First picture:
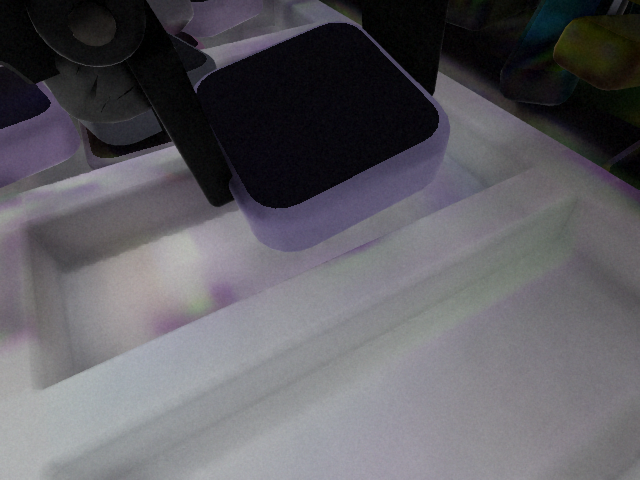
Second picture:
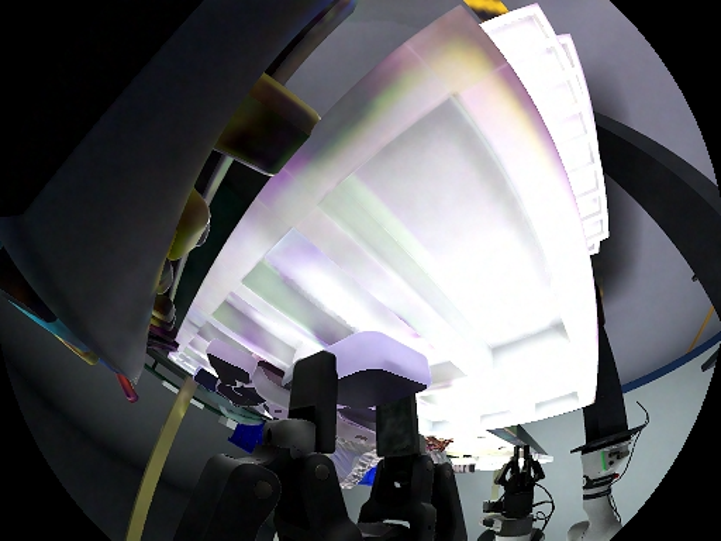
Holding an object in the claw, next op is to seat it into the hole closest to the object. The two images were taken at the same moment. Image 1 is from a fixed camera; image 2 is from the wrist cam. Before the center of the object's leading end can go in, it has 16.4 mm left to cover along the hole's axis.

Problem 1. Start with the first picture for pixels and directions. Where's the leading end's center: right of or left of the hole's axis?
Right
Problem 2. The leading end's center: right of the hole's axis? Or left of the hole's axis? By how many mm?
Right, 7.3 mm
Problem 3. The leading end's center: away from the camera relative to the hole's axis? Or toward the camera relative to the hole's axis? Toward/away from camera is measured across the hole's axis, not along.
Toward
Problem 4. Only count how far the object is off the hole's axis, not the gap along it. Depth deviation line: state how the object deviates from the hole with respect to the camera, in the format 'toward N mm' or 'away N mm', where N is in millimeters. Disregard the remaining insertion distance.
toward 3.2 mm
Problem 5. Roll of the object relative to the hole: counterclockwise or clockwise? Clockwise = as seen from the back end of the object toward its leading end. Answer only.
Clockwise
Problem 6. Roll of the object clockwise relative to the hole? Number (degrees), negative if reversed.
2
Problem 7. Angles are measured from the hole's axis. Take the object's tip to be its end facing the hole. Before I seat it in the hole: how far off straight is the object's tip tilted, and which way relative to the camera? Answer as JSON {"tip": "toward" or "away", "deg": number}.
{"tip": "away", "deg": 15}
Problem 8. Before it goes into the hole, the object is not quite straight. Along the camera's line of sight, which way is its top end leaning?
Toward the camera
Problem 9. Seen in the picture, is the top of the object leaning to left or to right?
left
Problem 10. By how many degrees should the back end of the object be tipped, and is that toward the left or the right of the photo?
5°, toward the right.
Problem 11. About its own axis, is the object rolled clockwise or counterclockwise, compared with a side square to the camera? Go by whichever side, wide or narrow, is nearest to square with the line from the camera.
Counterclockwise
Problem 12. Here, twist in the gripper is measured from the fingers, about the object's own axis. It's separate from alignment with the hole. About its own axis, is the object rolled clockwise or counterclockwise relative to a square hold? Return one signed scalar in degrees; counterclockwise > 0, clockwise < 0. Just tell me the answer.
-1
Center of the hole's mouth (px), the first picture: (293,194)
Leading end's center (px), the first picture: (317,150)
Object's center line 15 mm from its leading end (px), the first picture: (311,105)
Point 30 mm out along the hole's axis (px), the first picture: (283,94)
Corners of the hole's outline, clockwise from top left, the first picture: (23,227), (424,94), (536,165), (36,391)
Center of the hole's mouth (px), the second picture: (369,340)
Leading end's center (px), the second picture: (364,361)
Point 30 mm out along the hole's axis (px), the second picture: (356,393)
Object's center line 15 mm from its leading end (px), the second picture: (366,392)
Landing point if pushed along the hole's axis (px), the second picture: (371,332)
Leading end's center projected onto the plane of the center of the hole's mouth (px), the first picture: (319,200)
